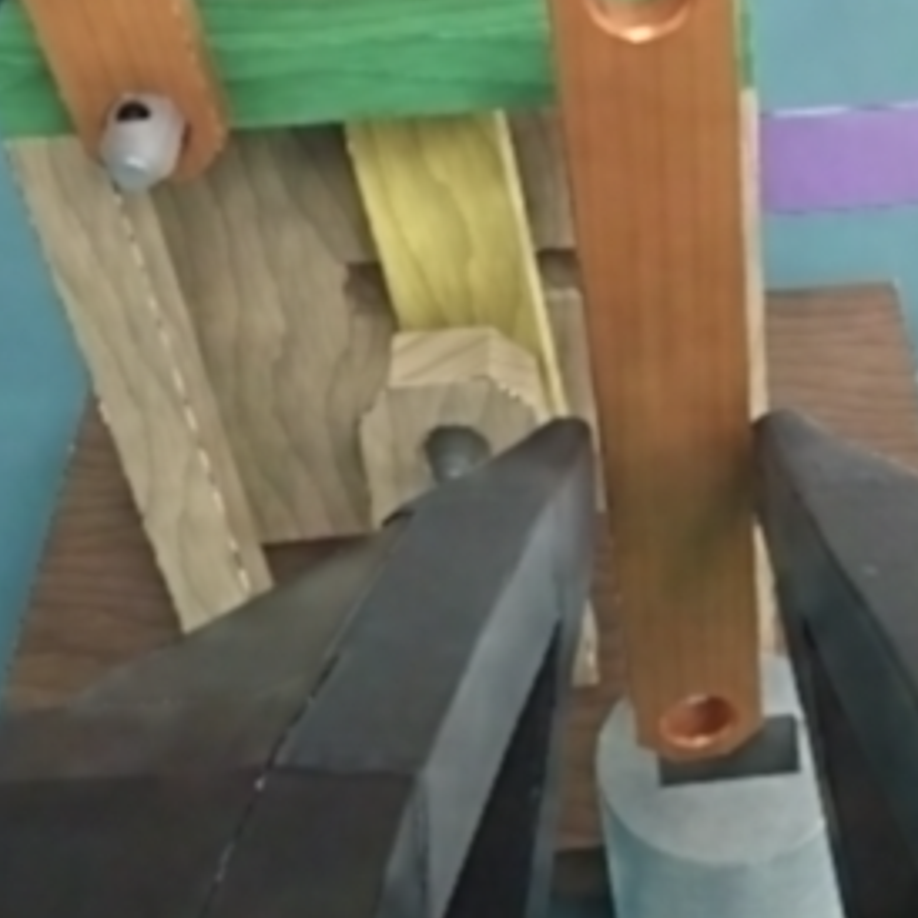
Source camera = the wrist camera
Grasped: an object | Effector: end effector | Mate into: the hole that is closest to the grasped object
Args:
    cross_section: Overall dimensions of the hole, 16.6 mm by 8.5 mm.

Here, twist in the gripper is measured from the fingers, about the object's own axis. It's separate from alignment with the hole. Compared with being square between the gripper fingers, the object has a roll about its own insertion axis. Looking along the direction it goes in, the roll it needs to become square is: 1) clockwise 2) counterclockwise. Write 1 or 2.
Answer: 1
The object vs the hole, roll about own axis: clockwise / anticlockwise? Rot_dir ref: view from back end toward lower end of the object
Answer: Anticlockwise
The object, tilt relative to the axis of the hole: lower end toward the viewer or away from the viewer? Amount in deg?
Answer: Away, 1 degree
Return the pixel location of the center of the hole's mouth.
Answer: (726, 749)
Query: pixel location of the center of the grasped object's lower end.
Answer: (698, 737)
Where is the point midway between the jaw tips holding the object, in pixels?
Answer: (675, 414)
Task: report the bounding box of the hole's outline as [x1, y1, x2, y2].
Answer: [652, 712, 803, 788]
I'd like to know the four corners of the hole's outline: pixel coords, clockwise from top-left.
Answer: (652, 726), (795, 712), (803, 773), (655, 788)
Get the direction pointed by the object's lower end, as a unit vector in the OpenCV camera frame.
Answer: [-0.01, 0.74, 0.67]
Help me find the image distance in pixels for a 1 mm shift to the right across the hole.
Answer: 8.8
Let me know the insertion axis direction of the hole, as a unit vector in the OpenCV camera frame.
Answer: [-0.01, 0.76, 0.66]
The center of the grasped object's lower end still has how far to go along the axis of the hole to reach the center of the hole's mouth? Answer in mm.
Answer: 3 mm
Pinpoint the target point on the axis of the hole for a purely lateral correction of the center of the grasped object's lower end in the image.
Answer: (725, 732)
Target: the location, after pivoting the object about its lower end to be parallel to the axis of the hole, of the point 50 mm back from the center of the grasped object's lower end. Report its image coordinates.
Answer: (671, 409)
